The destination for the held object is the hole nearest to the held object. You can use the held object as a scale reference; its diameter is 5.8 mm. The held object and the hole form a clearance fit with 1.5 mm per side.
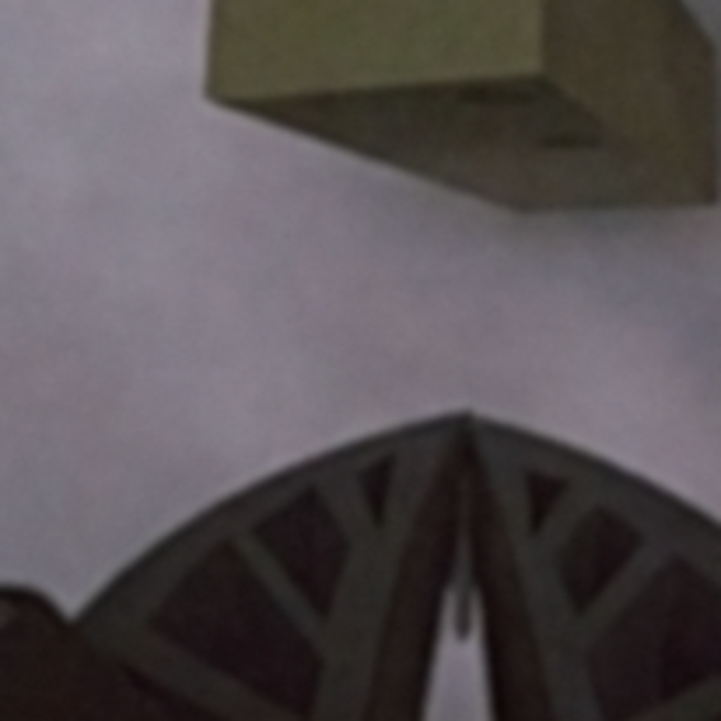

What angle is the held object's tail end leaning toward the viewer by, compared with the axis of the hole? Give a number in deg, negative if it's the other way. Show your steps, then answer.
If it were straight, the held object would be seen about 93° from end-on
It's seen about 93° from end-on
Its tail end leans 93 - 93 = 0°
So: 0

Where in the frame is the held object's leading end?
(466, 420)

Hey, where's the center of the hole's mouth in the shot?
(496, 98)

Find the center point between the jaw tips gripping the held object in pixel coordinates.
(464, 527)

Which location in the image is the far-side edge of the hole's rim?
(496, 106)

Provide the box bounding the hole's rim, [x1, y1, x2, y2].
[456, 89, 536, 106]

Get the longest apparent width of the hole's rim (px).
80

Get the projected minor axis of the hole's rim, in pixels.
18

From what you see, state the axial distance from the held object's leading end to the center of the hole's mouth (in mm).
34.9

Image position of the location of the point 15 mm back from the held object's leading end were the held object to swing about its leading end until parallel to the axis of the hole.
(464, 557)

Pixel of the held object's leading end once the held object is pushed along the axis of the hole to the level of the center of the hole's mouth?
(472, 102)

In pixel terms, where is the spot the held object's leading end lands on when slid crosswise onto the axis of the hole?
(491, 422)
